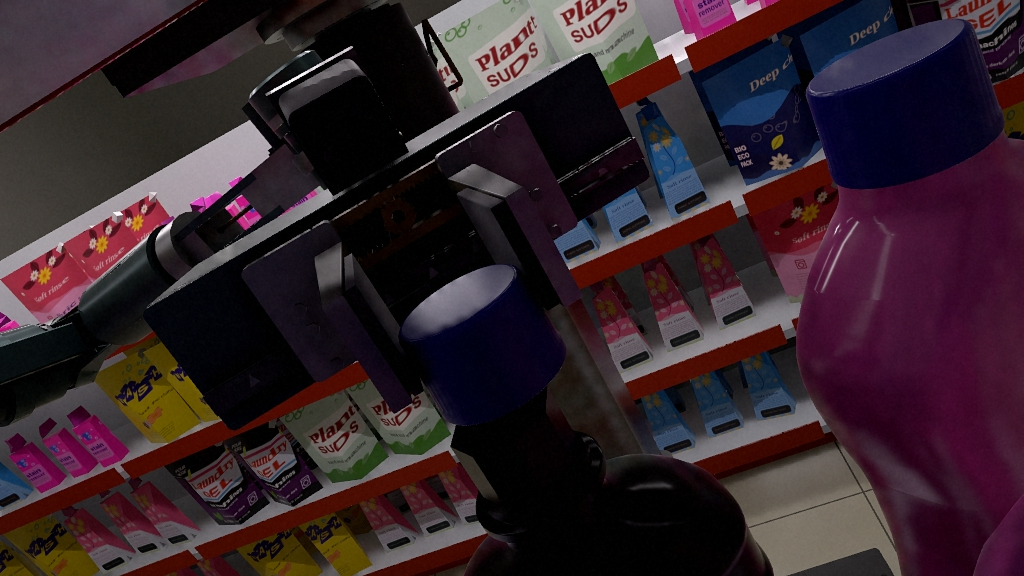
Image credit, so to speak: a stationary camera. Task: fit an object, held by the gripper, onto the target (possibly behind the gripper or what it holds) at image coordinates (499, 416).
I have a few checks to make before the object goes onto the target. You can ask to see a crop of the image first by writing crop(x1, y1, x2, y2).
crop(390, 250, 660, 520)
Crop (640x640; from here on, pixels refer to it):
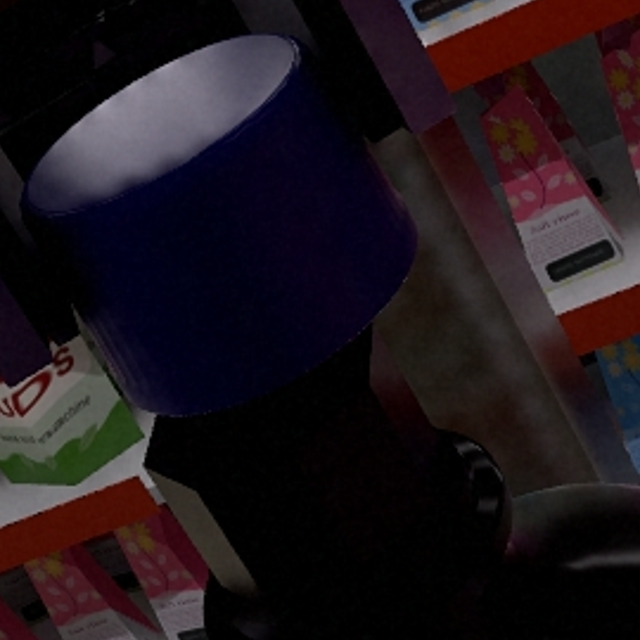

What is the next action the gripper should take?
Move the object 4.8 mm left. Then guide it straight on.
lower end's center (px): x=268, y=302
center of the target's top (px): x=258, y=394
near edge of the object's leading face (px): x=312, y=369
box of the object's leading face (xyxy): [121, 200, 419, 417]
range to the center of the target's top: 14.4 cm
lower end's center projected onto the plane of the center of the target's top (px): x=306, y=366
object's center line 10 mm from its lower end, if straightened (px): x=212, y=208
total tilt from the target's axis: 1 degree
